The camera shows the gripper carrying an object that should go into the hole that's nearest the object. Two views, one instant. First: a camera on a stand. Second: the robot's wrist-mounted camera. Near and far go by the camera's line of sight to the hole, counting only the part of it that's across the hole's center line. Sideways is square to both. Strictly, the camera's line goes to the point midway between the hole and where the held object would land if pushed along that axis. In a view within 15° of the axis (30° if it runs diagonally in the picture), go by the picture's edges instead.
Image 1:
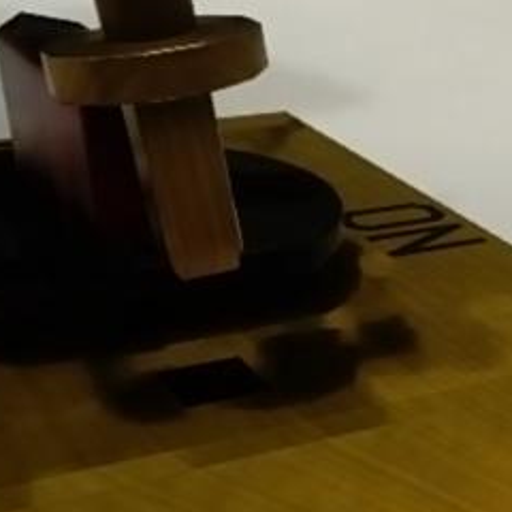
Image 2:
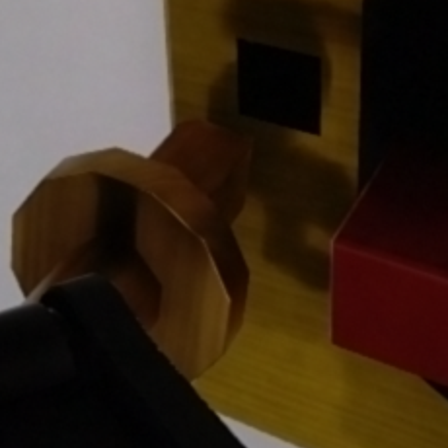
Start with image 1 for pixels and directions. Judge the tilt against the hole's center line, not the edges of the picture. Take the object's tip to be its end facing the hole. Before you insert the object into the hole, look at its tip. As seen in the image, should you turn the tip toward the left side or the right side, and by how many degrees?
The left side, 7 degrees
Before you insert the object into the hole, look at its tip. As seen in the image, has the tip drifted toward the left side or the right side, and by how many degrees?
The right side, 7 degrees
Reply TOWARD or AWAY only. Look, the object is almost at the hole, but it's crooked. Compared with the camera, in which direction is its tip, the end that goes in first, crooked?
TOWARD
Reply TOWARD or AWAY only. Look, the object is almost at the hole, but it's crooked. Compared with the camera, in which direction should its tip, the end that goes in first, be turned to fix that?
AWAY
